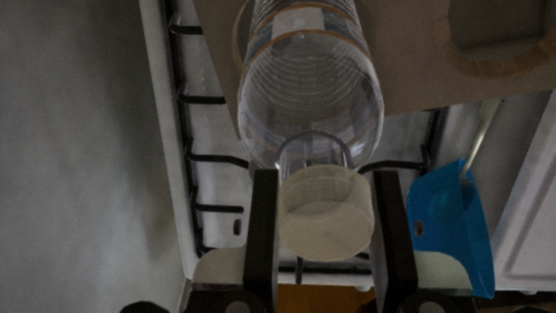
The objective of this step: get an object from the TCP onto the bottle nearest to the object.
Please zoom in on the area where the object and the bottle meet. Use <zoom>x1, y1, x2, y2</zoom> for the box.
<zoom>230, 30, 440, 240</zoom>
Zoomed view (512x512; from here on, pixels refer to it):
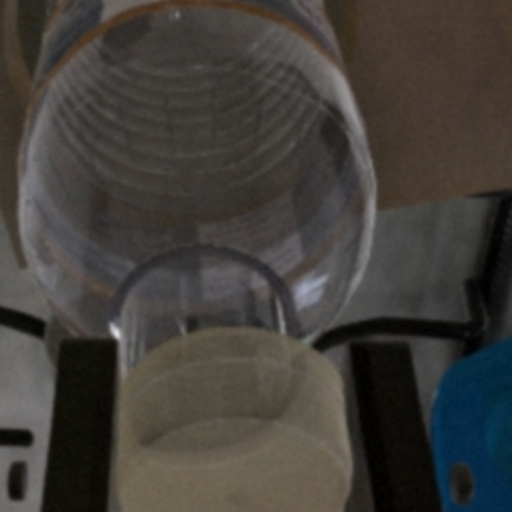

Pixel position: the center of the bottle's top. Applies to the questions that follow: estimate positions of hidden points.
(204, 370)

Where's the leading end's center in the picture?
(230, 411)

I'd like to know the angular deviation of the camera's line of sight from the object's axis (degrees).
46.4 degrees

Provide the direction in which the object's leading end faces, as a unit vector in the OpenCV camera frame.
[0.03, -0.66, 0.75]

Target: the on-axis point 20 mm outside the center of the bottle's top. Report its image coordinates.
(209, 467)

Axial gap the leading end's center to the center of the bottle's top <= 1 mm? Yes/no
no

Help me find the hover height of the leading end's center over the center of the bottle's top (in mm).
24 mm

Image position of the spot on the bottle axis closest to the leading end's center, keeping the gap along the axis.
(210, 489)

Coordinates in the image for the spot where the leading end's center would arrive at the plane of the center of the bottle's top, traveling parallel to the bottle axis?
(220, 296)

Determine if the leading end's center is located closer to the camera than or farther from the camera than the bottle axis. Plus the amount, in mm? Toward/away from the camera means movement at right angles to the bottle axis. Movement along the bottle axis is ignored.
closer, 13 mm

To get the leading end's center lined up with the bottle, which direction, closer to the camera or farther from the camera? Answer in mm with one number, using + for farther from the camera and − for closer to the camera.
+13

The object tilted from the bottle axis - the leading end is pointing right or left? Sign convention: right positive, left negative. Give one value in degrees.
+1.0

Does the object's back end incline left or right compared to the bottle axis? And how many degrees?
left, 1.0 degrees

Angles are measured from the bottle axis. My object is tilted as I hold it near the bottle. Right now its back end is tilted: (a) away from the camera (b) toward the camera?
a

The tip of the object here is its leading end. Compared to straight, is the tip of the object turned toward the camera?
Yes
